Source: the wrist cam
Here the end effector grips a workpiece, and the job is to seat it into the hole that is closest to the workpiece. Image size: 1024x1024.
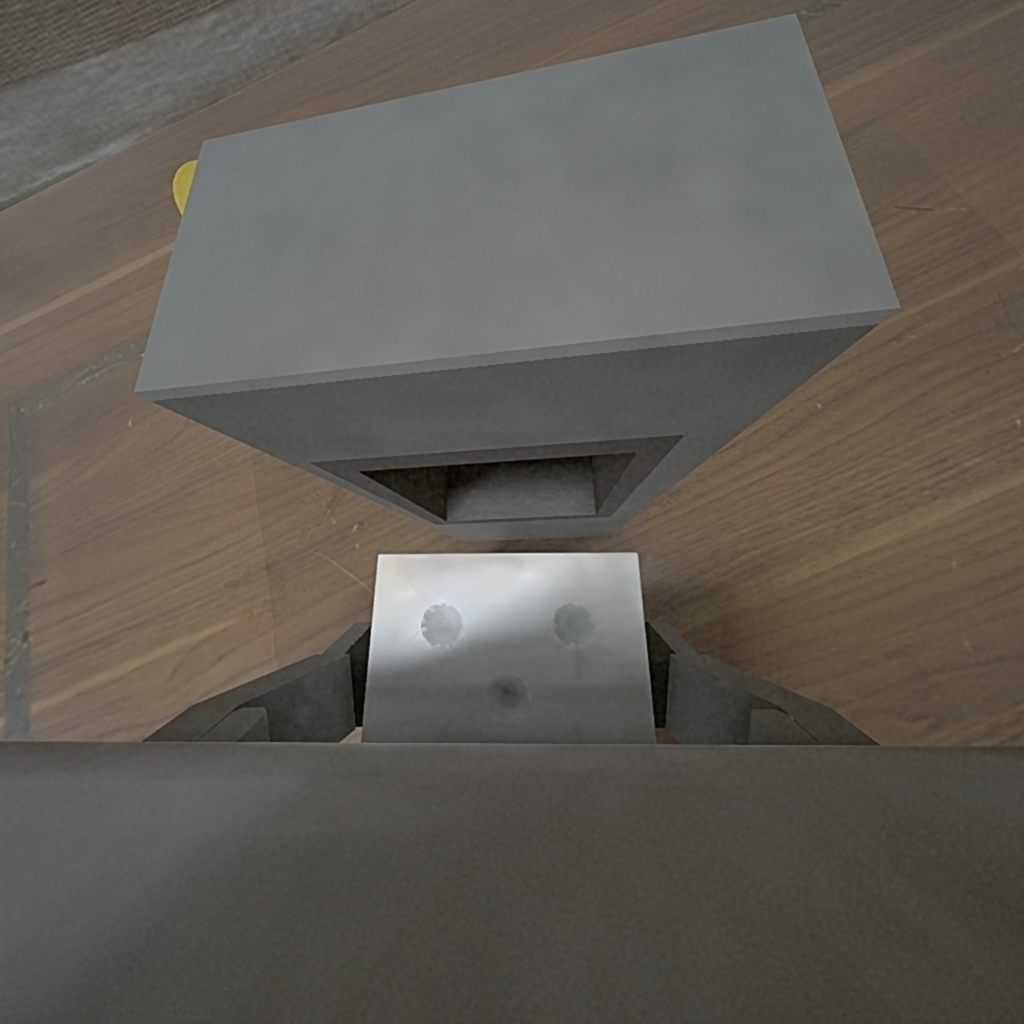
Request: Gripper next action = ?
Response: Twist the workpiece 6 degrees anticlockwise, as seen from its tail end. Then slide it straight in.
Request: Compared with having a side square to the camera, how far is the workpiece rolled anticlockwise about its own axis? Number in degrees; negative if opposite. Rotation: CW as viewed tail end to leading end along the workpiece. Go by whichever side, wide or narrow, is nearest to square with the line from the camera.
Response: +1
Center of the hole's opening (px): (508, 498)
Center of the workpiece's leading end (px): (509, 561)
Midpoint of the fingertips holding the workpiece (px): (510, 643)
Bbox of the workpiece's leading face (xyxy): [377, 551, 638, 567]
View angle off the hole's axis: 75 degrees
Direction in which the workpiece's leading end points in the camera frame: [0.00, -0.97, 0.23]
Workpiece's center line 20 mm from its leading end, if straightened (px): (511, 636)
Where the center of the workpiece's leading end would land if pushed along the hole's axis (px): (508, 498)
